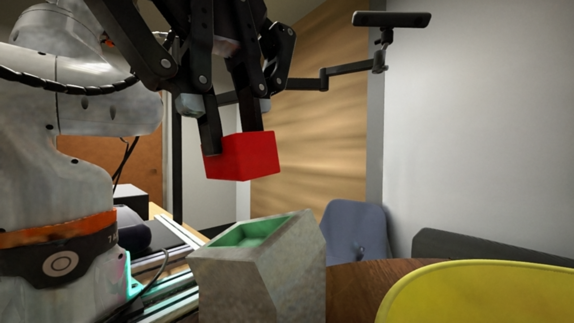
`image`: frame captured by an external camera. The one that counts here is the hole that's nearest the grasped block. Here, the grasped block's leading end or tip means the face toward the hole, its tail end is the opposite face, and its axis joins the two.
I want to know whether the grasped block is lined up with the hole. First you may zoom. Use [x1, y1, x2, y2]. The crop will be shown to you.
[180, 110, 370, 300]
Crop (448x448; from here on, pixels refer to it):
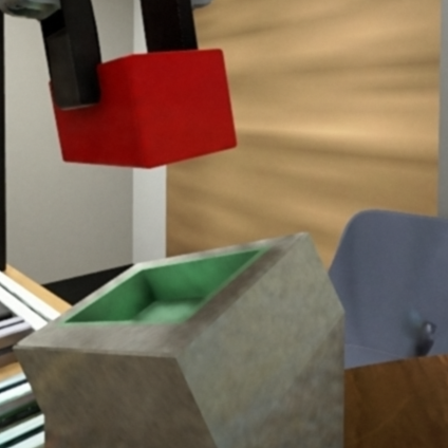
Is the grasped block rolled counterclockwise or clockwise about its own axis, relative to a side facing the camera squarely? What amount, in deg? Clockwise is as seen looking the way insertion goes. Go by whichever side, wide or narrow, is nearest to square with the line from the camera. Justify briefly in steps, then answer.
Across its leading end, its midline runs from (98, 166) to (182, 147)
Square to the camera, that would run from (94, 164) to (189, 148)
So it's rolled about 27° counterclockwise
So: 27° counterclockwise
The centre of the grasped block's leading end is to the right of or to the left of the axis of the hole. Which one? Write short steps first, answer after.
Leading end at (143, 156), hole at (156, 288)
Gap along the axis ≈ 36.7 mm
Pushed straight in, it lands at (191, 262)
Its miss has a component of 43.5 px right
Scale that way ≈ 3.46 px/mm
Offset = 43.5 / 3.46 = 12.6 mm
So: Right
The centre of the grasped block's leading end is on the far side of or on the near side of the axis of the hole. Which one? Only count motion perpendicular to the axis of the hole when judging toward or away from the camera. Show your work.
Leading end at (143, 156), hole at (156, 288)
Gap along the axis ≈ 36.7 mm
Pushed straight in, it lands at (191, 262)
Its miss has a component of 5.9 px to the far side
Scale that way ≈ 0.8 px/mm
Offset = 5.9 / 0.8 = 7.4 mm
So: Far side
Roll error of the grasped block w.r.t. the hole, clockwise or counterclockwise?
Clockwise
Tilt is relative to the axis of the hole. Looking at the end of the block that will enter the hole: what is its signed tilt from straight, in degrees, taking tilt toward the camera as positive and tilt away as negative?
-8°
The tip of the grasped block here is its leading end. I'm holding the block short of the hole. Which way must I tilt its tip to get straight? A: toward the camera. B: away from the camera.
A
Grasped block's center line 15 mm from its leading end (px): (135, 108)
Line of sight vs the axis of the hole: 76°
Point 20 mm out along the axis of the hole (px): (127, 226)
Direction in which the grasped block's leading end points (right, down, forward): [0.14, 0.99, 0.07]
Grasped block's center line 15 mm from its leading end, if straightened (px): (122, 112)
